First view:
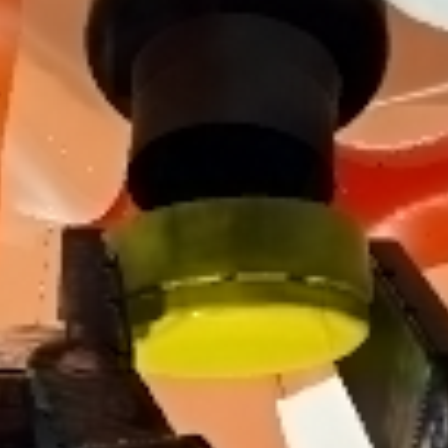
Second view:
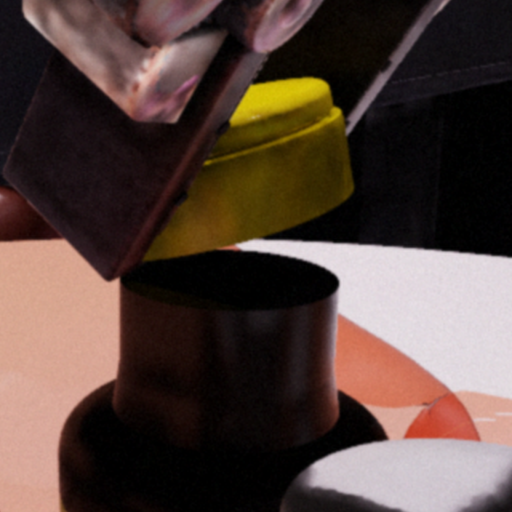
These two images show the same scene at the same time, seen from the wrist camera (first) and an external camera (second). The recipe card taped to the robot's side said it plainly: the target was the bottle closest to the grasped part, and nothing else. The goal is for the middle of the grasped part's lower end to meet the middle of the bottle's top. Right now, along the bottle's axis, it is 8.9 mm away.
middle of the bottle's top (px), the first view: [231, 187]
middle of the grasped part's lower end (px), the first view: [231, 247]
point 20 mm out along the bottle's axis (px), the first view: [223, 306]
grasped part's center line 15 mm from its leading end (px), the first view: [235, 348]
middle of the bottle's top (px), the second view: [227, 277]
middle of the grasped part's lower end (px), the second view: [212, 215]
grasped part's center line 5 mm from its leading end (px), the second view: [204, 181]
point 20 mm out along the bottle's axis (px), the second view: [231, 138]
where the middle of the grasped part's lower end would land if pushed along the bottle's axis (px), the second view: [211, 275]
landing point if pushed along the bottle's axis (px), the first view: [234, 197]

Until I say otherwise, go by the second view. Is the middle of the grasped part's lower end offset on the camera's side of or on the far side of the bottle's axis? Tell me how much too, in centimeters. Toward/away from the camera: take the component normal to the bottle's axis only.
far side, 0.06 cm

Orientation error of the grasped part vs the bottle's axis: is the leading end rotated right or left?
right

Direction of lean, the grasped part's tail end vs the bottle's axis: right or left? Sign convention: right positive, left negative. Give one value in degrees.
-14

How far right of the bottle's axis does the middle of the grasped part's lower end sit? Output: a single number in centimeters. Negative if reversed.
-0.24

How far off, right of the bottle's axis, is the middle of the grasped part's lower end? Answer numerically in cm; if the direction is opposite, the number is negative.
-0.24

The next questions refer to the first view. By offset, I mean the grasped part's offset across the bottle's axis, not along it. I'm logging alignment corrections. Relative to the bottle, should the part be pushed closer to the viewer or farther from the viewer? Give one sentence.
It should be pushed closer to the viewer.

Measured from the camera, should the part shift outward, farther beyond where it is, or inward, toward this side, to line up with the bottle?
Inward

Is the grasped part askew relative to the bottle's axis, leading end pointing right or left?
left

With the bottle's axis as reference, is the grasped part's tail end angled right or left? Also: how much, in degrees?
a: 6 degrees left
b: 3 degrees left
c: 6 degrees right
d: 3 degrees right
c
